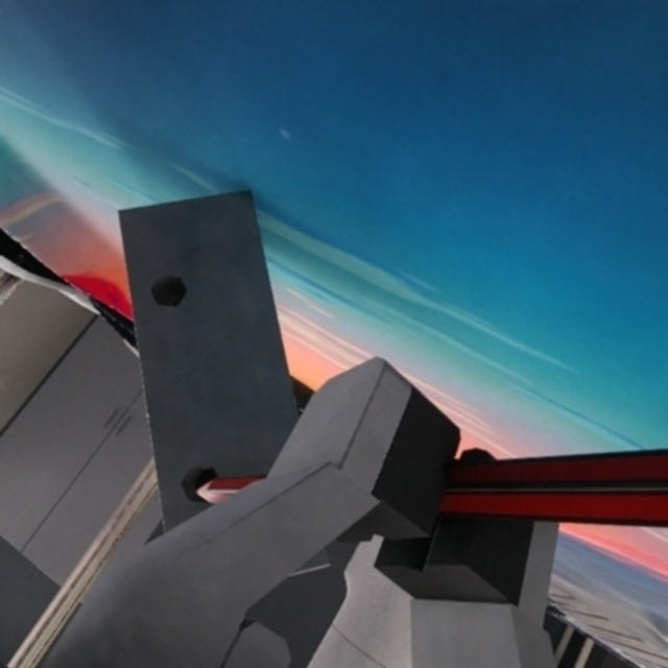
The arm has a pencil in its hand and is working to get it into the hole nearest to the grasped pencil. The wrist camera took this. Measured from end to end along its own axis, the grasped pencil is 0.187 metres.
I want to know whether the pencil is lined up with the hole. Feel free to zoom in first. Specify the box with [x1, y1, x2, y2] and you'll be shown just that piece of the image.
[110, 410, 260, 560]
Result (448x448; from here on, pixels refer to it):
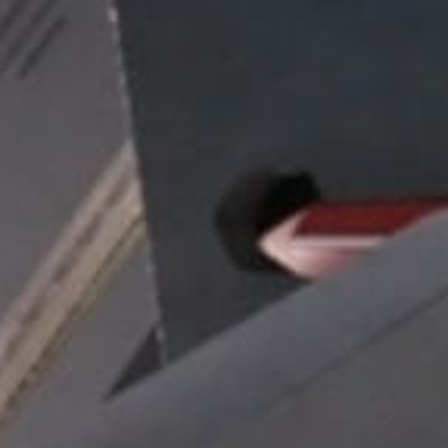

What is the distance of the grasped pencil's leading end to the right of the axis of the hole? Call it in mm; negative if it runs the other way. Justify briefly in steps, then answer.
Leading end at (260, 242), hole at (271, 218)
Gap along the axis ≈ 8.4 mm
Pushed straight in, it lands at (272, 242)
Its miss has a component of 2.2 px to the right
Scale that way ≈ 10.24 px/mm
Offset = 2.2 / 10.24 = 0.2 mm
Final answer: 0.2

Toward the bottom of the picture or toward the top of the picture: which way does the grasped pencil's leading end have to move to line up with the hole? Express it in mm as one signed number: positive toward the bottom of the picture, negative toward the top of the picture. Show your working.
Leading end at (260, 242), hole at (271, 218)
Gap along the axis ≈ 8.4 mm
Pushed straight in, it lands at (272, 242)
Its miss has a component of 24.0 px toward the bottom of the picture
Scale that way ≈ 10.46 px/mm
Offset = 24.0 / 10.46 = 2.3 mm
Final answer: -2.3

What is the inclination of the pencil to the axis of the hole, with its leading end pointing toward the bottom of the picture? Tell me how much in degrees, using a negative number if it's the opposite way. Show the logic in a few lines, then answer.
Leading end at (260, 242)
20 mm back along its center line: (333, 242)
If it were straight, that would be at (225, 243)
The difference has a component of 0.8 px toward the top of the picture
At about 12.43 px/mm, that's 0.8 / 12.43 = 0.1 mm
Its back end leans asin(0.1 / 20) = 0° that way
Final answer: 0
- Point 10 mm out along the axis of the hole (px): (257, 217)
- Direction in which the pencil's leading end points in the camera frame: [-0.51, 0.23, 0.83]
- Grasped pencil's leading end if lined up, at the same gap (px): (259, 217)
